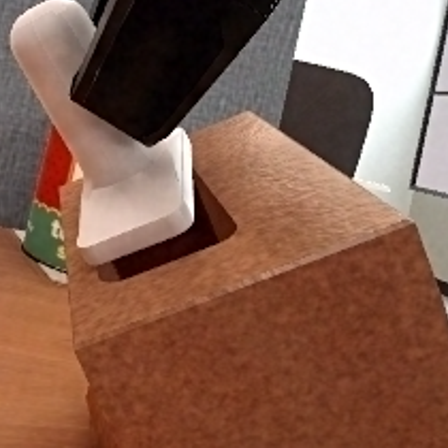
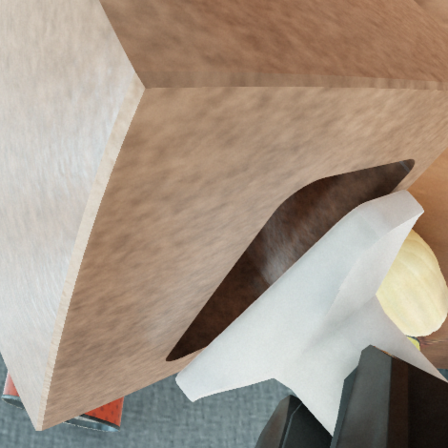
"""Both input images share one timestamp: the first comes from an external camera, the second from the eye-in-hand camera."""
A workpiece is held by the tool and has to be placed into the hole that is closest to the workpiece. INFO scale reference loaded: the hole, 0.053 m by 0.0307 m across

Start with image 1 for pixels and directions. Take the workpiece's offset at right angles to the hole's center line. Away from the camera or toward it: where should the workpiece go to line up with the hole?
Toward it
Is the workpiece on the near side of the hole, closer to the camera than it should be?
No
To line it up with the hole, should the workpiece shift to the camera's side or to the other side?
the camera's side
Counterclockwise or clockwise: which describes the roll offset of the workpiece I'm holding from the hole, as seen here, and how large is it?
Clockwise, 14.2°.
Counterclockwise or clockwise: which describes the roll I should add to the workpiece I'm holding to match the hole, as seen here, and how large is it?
Counterclockwise, 14.2°.
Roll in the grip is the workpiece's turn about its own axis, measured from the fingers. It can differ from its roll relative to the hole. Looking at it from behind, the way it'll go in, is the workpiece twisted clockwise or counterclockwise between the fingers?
clockwise
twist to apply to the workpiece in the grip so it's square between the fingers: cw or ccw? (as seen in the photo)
ccw
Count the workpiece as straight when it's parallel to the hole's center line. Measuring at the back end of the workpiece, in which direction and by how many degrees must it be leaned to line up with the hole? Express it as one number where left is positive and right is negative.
-6.8°
